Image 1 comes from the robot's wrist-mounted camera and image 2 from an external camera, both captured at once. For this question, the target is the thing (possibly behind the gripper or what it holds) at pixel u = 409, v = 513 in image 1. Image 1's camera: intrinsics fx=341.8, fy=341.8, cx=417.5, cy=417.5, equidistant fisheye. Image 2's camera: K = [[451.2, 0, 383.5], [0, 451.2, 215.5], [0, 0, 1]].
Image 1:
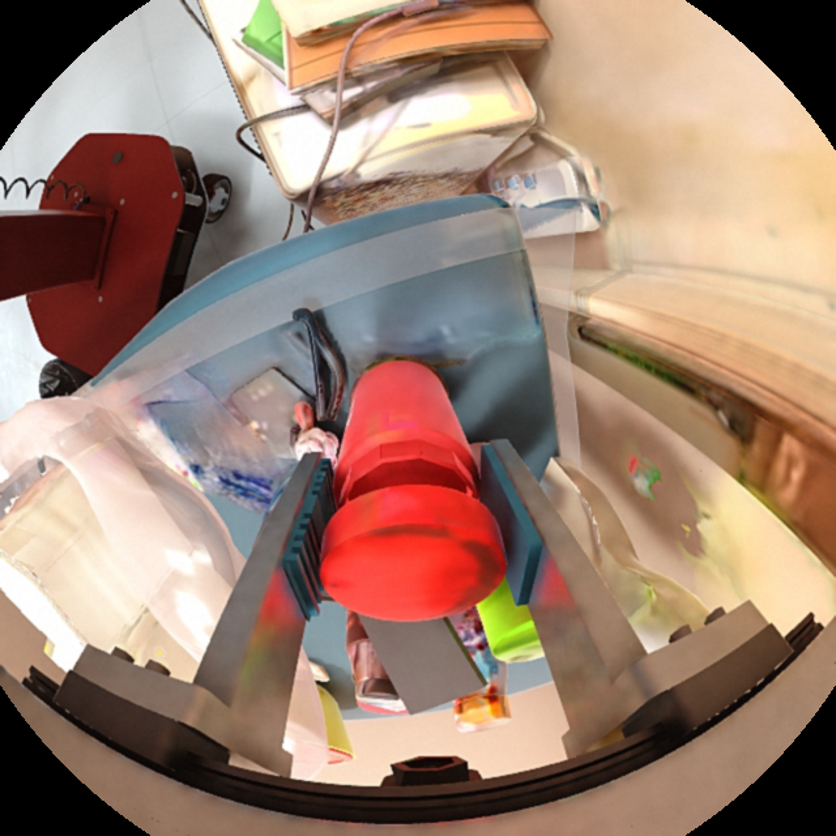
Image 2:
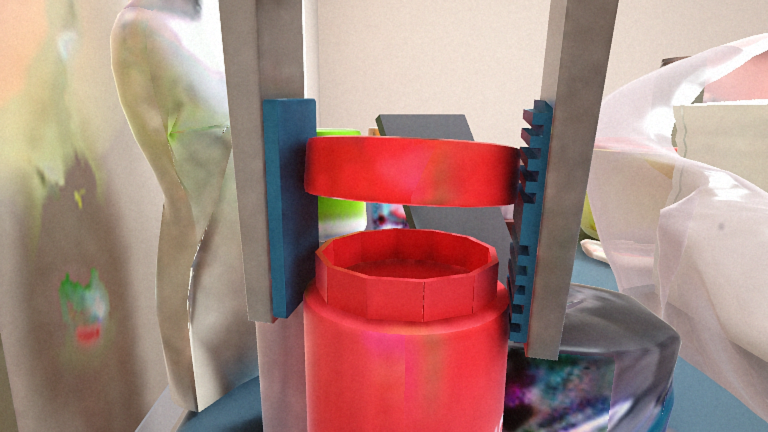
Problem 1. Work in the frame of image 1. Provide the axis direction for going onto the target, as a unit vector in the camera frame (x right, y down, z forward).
[-0.08, -0.42, 0.91]

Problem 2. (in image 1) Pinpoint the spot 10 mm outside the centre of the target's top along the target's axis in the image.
[411, 537]

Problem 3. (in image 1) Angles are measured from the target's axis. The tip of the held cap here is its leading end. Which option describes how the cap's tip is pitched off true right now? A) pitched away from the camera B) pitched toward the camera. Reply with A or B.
B

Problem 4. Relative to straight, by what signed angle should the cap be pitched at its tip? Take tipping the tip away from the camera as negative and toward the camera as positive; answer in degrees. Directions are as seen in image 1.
-6°

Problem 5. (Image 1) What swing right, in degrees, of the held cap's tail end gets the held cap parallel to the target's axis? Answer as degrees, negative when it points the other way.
1

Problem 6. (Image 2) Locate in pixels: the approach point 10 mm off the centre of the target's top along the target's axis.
[407, 207]

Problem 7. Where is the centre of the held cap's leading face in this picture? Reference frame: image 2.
[409, 196]

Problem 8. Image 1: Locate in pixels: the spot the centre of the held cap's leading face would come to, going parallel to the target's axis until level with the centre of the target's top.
[409, 518]

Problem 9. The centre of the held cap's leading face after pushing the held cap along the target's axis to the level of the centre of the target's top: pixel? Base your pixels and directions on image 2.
[408, 247]

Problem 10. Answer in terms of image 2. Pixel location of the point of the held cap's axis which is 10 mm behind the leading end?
[412, 152]

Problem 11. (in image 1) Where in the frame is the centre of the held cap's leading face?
[411, 547]

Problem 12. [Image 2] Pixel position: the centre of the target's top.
[406, 249]

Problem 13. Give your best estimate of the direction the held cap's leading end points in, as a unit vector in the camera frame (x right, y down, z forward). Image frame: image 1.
[-0.06, -0.51, 0.86]

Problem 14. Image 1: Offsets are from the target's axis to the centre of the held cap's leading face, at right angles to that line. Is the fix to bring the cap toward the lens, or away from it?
Toward the lens, 1.7 mm.

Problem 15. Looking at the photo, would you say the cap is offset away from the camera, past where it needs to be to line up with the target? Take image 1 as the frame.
Yes

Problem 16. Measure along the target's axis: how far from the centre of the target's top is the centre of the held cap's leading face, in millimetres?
12.0 mm

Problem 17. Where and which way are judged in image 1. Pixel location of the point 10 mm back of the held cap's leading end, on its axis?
[413, 577]

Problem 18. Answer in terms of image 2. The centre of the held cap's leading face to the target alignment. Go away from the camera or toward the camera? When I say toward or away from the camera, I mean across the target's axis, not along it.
Toward

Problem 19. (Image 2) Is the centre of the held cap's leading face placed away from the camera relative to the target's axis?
Yes
